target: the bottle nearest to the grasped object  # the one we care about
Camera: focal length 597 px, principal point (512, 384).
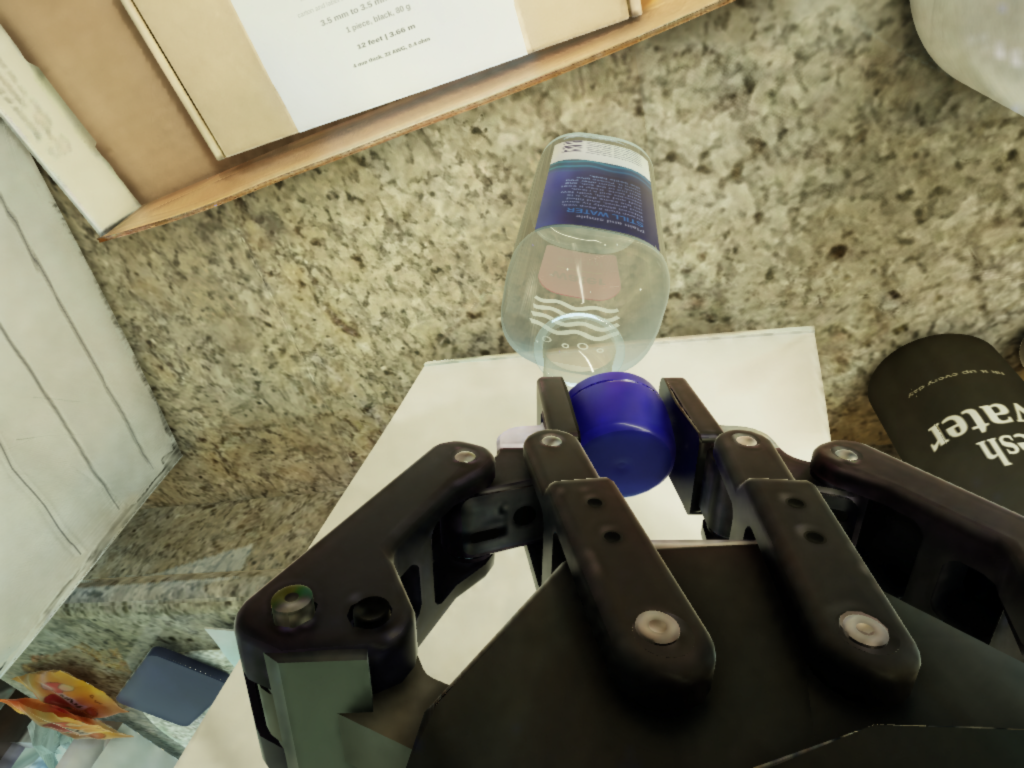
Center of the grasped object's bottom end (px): (609, 408)
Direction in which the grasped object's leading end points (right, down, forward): [-0.02, -0.64, 0.77]
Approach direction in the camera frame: [0.13, -0.63, 0.77]
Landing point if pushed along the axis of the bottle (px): (609, 348)
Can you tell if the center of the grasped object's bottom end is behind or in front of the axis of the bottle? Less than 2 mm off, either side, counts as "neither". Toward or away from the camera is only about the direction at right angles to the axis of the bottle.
In front
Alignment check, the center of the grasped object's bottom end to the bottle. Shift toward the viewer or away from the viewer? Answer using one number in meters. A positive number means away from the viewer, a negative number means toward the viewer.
+0.0152
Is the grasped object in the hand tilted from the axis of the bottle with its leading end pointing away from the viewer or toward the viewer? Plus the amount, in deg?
Toward, 1°
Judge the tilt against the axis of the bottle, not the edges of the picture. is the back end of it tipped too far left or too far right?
right
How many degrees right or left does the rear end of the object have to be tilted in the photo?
8° left.
